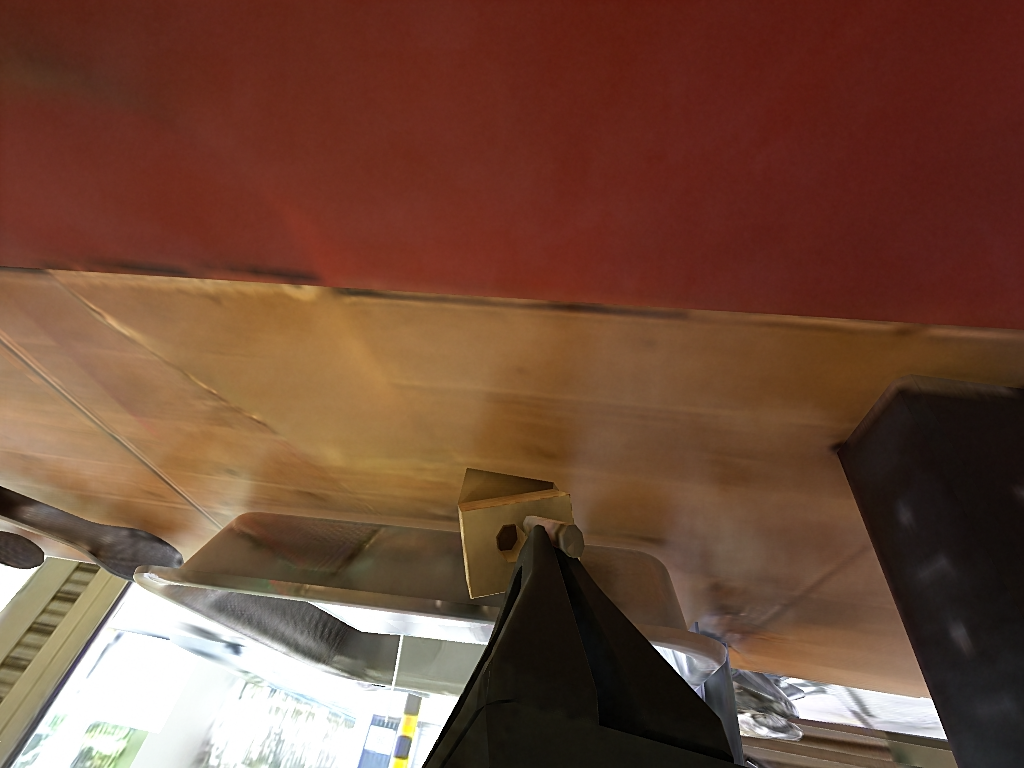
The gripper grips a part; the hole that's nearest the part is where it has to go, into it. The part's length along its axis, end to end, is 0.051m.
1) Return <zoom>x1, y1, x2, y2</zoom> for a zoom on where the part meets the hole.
<zoom>480, 470, 590, 580</zoom>
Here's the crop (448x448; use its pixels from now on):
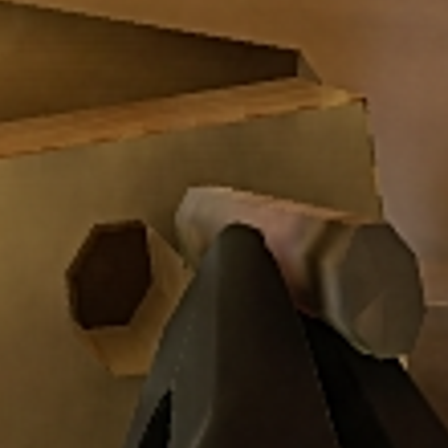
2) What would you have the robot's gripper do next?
Swing the part's tail end 3 deg left and 4 deg toward the bottom of the picture, pivoting on its leading end. Move the part 0.0067 m left and 0.0067 m toward the bottom of the picture. Then guide it straight in.
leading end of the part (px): (205, 233)
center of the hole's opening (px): (129, 297)
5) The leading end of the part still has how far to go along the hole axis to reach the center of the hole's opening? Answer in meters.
Can't tell exactly from nearly end-on: about 0.0000 to 0.0130 m. A side view would settle it.
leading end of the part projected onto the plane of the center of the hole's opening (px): (195, 225)
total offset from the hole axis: 0.0095 m
